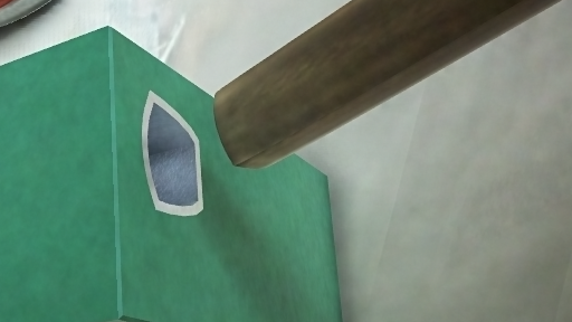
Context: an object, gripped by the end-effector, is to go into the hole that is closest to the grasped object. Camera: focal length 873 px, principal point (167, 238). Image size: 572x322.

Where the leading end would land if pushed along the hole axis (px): (179, 152)
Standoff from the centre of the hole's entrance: 11.9 mm
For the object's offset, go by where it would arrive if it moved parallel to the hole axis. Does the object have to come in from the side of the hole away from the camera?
Yes
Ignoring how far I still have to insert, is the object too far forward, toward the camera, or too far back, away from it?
It's too far back.
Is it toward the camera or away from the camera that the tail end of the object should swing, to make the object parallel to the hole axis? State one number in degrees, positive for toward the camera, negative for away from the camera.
-6
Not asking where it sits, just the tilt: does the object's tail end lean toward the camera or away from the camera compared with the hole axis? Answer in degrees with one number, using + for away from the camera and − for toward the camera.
-6
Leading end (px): (237, 136)
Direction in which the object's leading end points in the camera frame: [-0.71, 0.39, 0.59]
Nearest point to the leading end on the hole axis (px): (232, 143)
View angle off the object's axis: 61°
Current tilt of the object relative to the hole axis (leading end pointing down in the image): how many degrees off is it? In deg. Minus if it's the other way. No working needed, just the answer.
14
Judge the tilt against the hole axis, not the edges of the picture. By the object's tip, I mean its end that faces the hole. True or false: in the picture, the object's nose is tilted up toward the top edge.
False
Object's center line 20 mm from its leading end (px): (333, 79)
